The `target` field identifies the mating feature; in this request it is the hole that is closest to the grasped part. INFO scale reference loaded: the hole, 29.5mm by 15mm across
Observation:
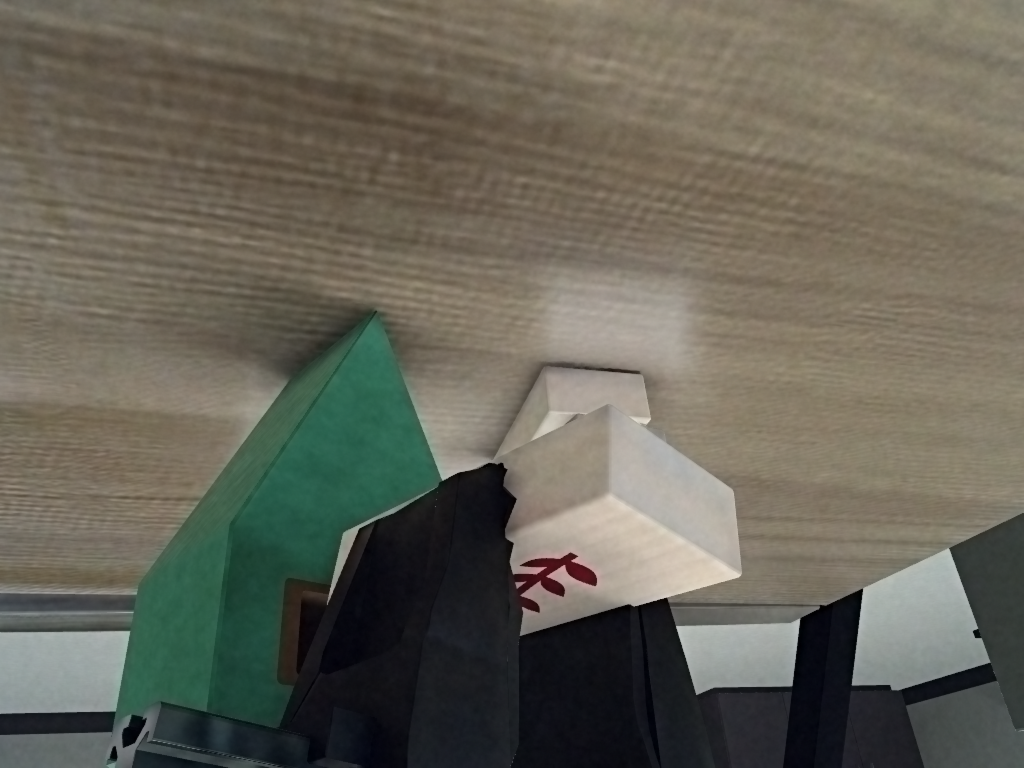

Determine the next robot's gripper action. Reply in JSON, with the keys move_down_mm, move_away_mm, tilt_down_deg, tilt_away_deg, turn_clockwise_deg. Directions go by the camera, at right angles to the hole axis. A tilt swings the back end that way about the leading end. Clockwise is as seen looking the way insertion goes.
{"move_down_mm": 5.4, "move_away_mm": 0.8, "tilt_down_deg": -2, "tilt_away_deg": 0, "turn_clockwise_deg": -10}
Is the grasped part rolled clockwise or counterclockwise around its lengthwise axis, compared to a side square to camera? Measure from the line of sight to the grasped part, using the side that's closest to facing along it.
Clockwise
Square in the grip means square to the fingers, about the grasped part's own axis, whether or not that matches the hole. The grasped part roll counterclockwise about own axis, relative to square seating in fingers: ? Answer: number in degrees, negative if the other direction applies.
-2
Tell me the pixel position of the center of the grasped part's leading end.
(400, 595)
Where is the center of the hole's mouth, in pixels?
(368, 641)
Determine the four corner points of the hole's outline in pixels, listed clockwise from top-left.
(302, 589), (429, 612), (430, 689), (295, 675)
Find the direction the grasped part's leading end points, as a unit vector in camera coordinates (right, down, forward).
[-0.70, 0.39, 0.60]
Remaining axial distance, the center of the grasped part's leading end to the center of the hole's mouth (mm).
14.1 mm
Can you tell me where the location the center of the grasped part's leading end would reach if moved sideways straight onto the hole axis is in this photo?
(413, 623)
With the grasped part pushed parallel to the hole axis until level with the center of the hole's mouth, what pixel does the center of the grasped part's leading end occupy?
(355, 614)
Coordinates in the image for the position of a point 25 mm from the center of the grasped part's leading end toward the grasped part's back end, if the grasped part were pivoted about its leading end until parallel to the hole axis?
(493, 555)
